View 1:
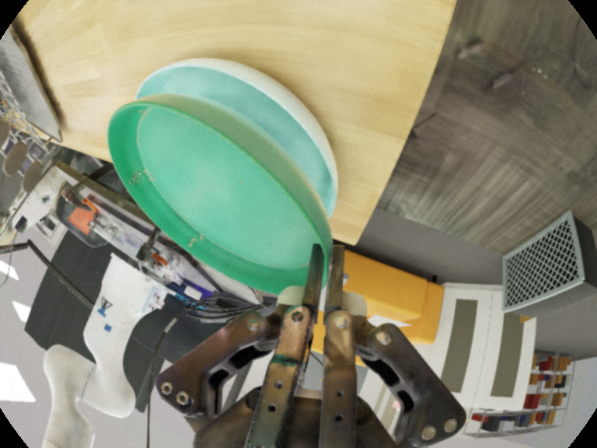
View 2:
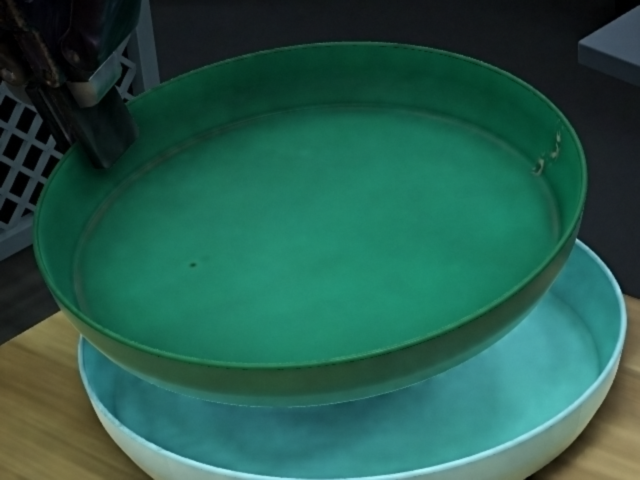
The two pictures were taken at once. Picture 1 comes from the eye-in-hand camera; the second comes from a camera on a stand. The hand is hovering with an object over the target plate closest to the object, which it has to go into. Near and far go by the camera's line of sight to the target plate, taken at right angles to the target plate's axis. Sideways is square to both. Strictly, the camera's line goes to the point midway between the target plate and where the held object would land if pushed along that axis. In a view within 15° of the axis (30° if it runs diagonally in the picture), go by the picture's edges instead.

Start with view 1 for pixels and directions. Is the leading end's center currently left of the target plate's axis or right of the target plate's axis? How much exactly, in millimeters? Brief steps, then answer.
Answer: Leading end at [219, 200], target plate at [220, 171]
Gap along the axis ≈ 24.2 mm
Pushed straight in, it lands at [235, 176]
Its miss has a component of 14.3 px right
Scale that way ≈ 1.27 px/mm
Offset = 14.3 / 1.27 = 11.3 mm
Answer: Right, 11.3 mm

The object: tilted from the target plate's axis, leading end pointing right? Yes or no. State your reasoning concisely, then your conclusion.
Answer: Leading end at [219, 200]
20 mm back along its center line: [203, 221]
If it were straight, that would be at [205, 223]
The difference has a component of 2.9 px left
At about 1.43 px/mm, that's 2.9 / 1.43 = 2.0 mm
Its tail end leans asin(2.0 / 20) = 6° that way, so its leading end points right
Answer: Yes

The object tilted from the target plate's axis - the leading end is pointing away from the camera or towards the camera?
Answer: Away
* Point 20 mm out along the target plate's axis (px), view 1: [207, 191]
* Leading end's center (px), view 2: [315, 244]
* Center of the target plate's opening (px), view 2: [350, 318]
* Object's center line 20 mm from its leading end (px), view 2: [308, 196]
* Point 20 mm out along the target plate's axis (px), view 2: [345, 267]
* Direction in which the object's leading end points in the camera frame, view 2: [0.12, 0.80, 0.58]
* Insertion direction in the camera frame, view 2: [0.08, 0.87, 0.49]
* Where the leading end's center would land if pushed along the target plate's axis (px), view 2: [321, 306]
